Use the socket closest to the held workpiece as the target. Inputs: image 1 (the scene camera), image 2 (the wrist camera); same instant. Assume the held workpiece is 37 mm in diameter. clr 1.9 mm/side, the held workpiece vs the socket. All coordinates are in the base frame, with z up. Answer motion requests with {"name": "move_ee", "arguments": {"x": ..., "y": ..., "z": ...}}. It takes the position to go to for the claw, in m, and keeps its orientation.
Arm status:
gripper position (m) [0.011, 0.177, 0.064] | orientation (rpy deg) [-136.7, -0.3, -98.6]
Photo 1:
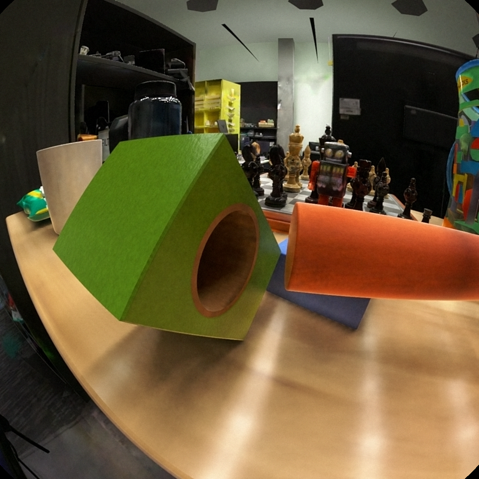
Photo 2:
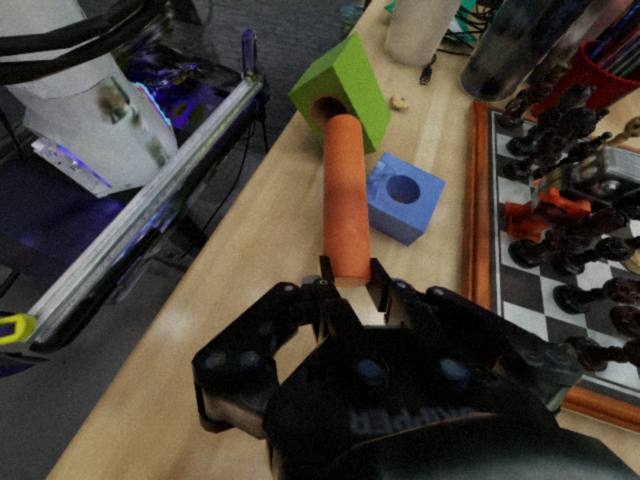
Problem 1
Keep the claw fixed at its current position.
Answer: {"name": "move_ee", "arguments": {"x": 0.011, "y": 0.177, "z": 0.064}}

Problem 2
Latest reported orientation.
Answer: [-136.7, -0.3, -98.6]
